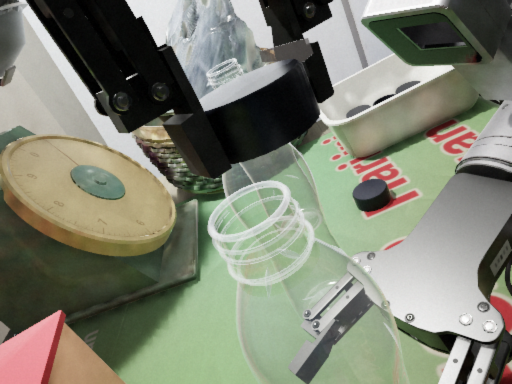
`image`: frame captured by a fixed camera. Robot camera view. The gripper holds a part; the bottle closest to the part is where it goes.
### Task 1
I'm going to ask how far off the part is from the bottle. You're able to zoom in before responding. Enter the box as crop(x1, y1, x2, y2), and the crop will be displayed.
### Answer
crop(170, 30, 430, 290)
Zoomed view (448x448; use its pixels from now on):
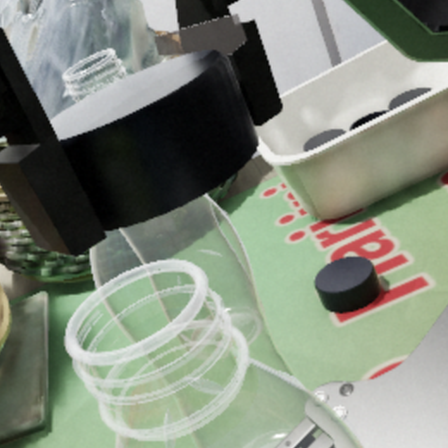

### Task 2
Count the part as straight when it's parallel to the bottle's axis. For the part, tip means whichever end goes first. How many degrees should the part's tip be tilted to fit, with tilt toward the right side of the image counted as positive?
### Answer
2°

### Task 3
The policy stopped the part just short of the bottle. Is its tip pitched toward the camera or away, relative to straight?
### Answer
Its tip is pitched toward the camera.

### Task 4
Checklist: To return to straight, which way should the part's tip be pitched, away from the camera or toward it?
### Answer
The tip should be pitched 4° away from the camera.

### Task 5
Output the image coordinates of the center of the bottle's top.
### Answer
(132,305)

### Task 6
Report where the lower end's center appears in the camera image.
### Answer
(162,178)

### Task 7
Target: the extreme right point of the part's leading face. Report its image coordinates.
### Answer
(254,133)

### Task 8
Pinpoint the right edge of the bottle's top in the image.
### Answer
(201,267)

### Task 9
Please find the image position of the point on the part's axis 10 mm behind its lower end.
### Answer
(141,132)

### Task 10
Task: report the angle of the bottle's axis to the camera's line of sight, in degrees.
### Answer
62 degrees

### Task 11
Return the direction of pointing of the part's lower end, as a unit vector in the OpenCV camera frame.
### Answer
[0.40, 0.83, 0.39]

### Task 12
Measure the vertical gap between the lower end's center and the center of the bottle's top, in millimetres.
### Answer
22.2 mm

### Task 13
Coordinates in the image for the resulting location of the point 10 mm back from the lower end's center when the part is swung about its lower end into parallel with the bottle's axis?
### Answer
(140,134)

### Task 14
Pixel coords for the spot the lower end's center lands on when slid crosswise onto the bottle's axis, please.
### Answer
(82,219)

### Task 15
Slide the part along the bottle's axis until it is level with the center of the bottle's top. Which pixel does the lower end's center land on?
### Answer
(206,267)

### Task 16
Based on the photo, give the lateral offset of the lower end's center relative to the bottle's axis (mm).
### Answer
17.7 mm
